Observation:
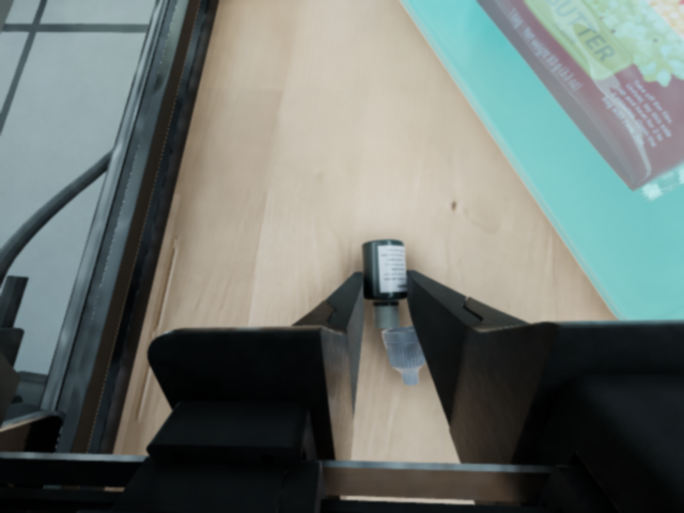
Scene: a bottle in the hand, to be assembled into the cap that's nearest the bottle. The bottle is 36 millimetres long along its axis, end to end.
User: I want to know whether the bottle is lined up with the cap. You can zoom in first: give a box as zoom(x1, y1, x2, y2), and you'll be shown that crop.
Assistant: zoom(330, 230, 460, 360)
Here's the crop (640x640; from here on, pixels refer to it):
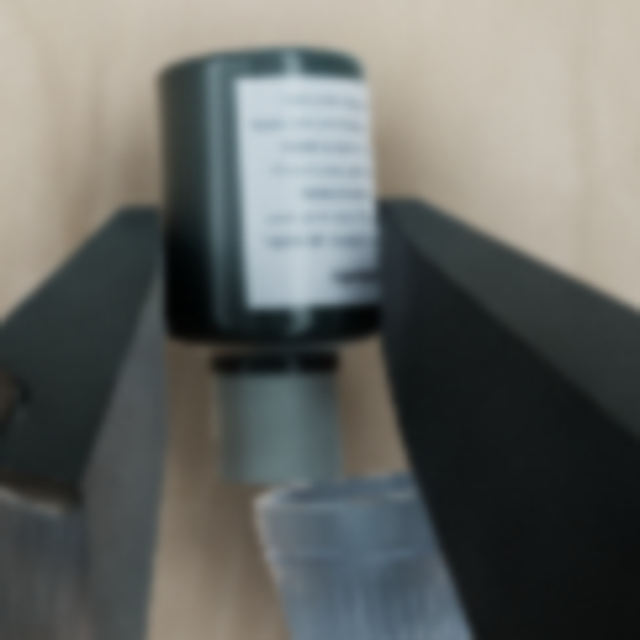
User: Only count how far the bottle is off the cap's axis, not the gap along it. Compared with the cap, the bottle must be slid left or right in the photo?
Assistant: Right
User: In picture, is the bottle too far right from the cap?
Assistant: No
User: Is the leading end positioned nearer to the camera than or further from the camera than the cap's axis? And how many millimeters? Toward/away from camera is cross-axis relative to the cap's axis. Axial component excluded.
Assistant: Hard to tell from this view: somewhere between 13.0 mm nearer and 0.0 mm. A closer look or another angle would help.
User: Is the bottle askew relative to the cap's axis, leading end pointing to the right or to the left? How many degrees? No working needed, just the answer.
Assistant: 7° left
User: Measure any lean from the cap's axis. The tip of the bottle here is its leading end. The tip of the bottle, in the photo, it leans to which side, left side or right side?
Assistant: left
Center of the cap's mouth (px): (353, 488)
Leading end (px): (279, 474)
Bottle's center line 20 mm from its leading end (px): (266, 242)
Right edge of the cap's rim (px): (439, 478)
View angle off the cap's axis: 82°
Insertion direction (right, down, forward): [0.14, 0.97, -0.18]
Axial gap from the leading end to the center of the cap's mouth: 2.1 mm
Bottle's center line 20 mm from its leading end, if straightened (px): (240, 245)
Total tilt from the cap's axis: 7°
